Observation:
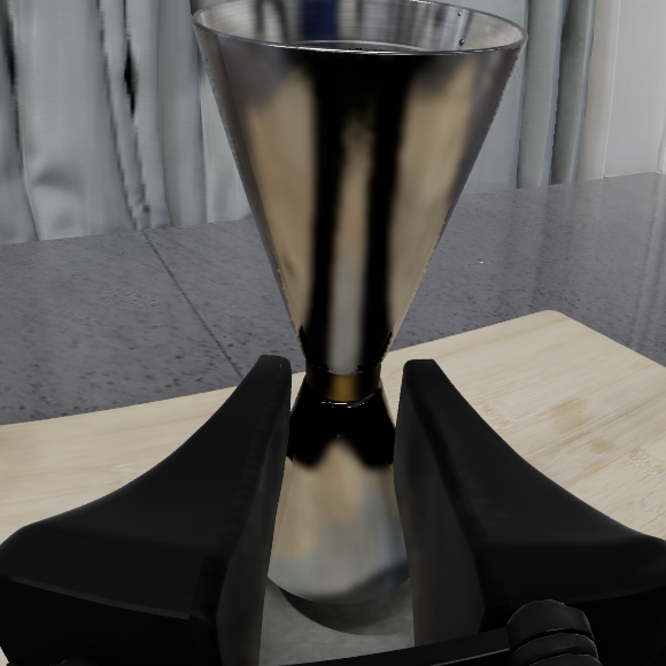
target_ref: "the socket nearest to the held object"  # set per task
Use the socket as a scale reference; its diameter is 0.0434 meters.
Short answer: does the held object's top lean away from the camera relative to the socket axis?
No

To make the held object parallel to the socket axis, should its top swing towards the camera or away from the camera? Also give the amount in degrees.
10° away

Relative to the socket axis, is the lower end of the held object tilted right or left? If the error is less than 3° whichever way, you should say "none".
none

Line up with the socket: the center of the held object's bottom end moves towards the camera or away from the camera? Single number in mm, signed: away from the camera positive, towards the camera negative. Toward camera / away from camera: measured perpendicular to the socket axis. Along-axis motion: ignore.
-7

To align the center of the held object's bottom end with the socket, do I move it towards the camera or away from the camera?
Towards

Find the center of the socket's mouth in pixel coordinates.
[369, 562]

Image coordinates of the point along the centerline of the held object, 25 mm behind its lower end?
[339, 460]

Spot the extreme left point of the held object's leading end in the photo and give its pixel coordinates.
[248, 522]

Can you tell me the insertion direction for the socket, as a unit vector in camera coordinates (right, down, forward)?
[-0.05, 0.97, 0.25]

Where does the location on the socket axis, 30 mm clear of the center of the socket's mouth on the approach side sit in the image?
[375, 463]

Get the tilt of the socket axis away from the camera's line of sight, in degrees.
43

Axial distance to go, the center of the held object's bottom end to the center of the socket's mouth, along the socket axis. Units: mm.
4 mm

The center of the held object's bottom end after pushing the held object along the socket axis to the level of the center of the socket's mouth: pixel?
[337, 540]
